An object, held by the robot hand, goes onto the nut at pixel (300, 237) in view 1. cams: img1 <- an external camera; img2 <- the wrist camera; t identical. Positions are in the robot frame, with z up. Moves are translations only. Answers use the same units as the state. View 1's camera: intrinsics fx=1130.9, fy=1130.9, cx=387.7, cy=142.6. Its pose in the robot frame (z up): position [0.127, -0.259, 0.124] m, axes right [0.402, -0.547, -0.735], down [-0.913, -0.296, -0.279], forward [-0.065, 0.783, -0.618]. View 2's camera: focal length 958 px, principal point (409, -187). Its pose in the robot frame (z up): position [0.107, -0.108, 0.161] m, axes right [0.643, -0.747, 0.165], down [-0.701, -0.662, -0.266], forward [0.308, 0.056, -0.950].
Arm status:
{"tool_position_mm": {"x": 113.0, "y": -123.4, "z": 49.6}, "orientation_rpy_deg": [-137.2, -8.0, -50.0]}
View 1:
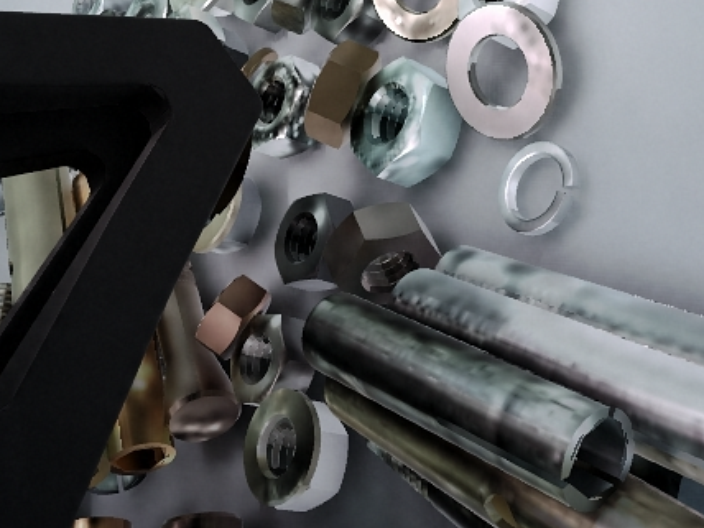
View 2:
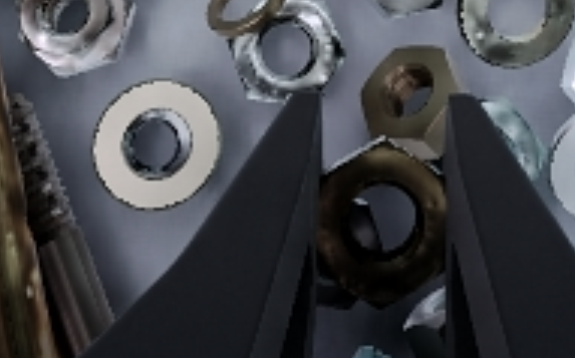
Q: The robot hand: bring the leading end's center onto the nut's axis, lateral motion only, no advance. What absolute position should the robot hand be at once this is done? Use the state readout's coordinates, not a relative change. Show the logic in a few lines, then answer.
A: Now at {"x": 113.0, "y": -123.4, "z": 49.6}
Move by {"x": -7.5, "y": -1.1, "z": 0.0}
x: 113.0 - 7.5 = 105.5
y: -123.4 - 1.1 = -124.5
z: 49.6 + 0.0 = 49.6
Final answer: {"x": 105.5, "y": -124.5, "z": 49.6}

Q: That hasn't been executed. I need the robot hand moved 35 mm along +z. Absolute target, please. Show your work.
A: Now at {"x": 113.0, "y": -123.4, "z": 49.6}
Move by {"x": 0.0, "y": 0.0, "z": 35.0}
x: 113.0 + 0.0 = 113.0
y: -123.4 + 0.0 = -123.4
z: 49.6 + 35.0 = 84.6
Final answer: {"x": 113.0, "y": -123.4, "z": 84.6}
